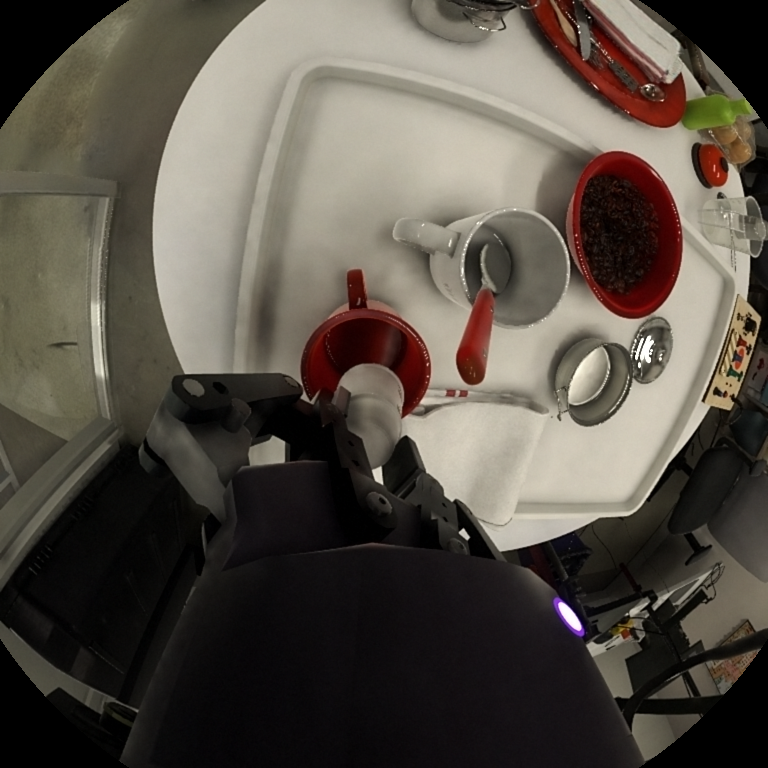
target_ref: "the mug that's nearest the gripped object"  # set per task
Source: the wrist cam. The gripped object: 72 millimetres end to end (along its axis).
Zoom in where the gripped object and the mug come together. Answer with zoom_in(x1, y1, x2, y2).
zoom_in(210, 230, 480, 500)
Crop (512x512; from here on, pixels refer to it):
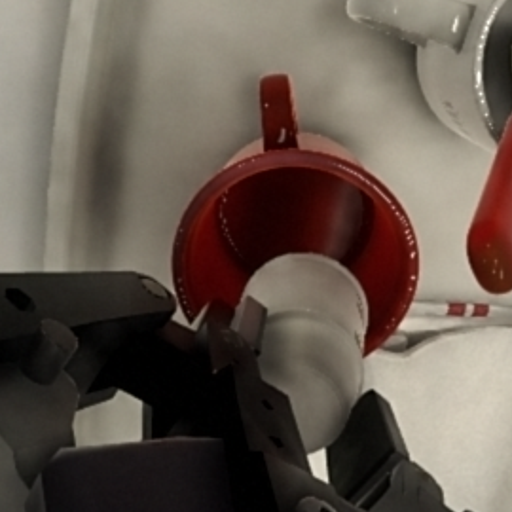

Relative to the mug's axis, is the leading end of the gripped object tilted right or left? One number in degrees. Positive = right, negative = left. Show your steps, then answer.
Leading end at (303, 313)
50 mm back along its center line: (295, 376)
If it were straight, that would be at (306, 390)
The difference has a component of 10.1 px left
At about 3.55 px/mm, that's 10.1 / 3.55 = 2.8 mm
Its back end leans asin(2.8 / 50) = 3° that way, so its leading end points right
=> 3

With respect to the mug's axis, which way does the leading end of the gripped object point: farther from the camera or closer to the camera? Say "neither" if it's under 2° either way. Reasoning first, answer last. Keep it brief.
If it were straight, the gripped object would be seen about 26° from end-on
It's seen about 21° from end-on
Its back end leans 26 - 21 = 5° closer to the camera, so its leading end points farther from the camera
=> Farther

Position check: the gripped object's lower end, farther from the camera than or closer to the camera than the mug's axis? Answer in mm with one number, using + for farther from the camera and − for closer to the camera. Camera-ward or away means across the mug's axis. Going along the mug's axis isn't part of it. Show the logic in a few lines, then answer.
Leading end at (303, 313), mug at (295, 275)
Gap along the axis ≈ 10.3 mm
Pushed straight in, it lands at (303, 301)
Its miss has a component of 26.8 px farther from the camera
Scale that way ≈ 2.49 px/mm
Offset = 26.8 / 2.49 = 10.8 mm
=> 10.8

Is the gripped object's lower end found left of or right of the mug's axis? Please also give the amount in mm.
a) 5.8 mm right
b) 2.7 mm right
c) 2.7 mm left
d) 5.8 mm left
b

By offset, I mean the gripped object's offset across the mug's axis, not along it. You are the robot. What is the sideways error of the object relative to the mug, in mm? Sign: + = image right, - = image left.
+2.7 mm
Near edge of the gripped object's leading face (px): (303, 251)
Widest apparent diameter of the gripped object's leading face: 127 px
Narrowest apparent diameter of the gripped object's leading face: 118 px
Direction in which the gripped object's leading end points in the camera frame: [0.00, -0.32, 0.95]
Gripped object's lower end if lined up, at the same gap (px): (295, 286)
